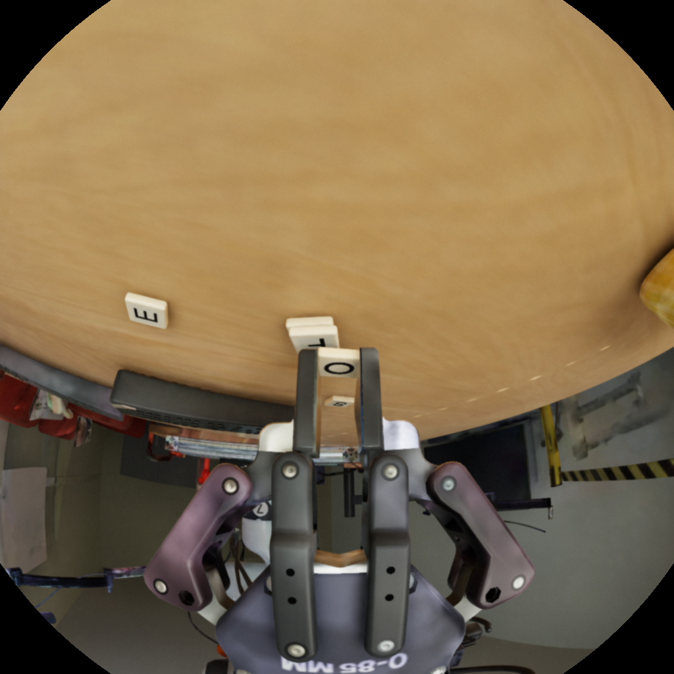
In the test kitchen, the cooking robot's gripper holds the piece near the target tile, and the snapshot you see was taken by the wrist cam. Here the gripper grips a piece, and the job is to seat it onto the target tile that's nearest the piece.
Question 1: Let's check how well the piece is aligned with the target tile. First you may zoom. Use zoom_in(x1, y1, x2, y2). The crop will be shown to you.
zoom_in(260, 260, 410, 410)
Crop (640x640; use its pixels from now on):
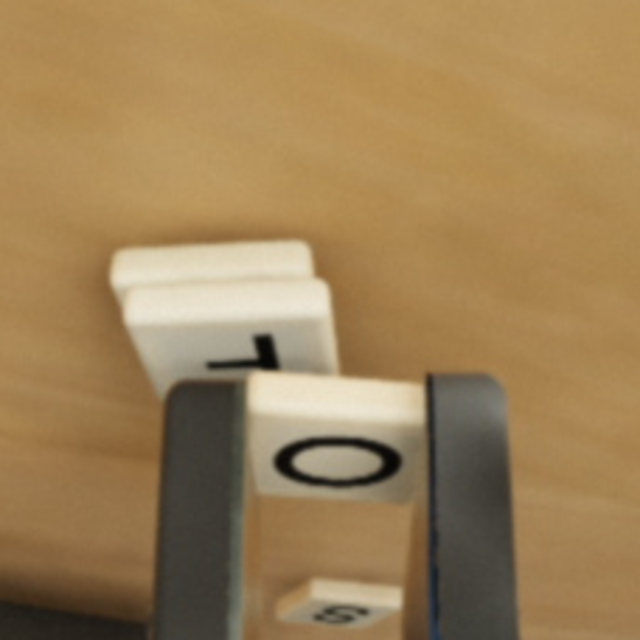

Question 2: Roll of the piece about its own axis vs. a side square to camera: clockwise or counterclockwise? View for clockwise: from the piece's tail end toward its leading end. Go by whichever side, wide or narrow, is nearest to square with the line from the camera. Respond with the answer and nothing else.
clockwise

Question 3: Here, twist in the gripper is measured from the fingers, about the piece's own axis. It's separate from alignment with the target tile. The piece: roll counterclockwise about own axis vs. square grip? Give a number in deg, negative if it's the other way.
-9

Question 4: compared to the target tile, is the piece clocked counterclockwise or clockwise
clockwise

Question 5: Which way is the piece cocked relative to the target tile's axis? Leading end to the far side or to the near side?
far side

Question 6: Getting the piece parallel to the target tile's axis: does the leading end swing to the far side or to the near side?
near side
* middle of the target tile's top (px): (236, 363)
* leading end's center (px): (336, 422)
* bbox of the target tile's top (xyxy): [117, 312, 340, 407]
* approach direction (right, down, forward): [-0.01, -0.88, 0.47]
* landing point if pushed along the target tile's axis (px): (336, 363)
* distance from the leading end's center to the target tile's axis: 9.5 mm
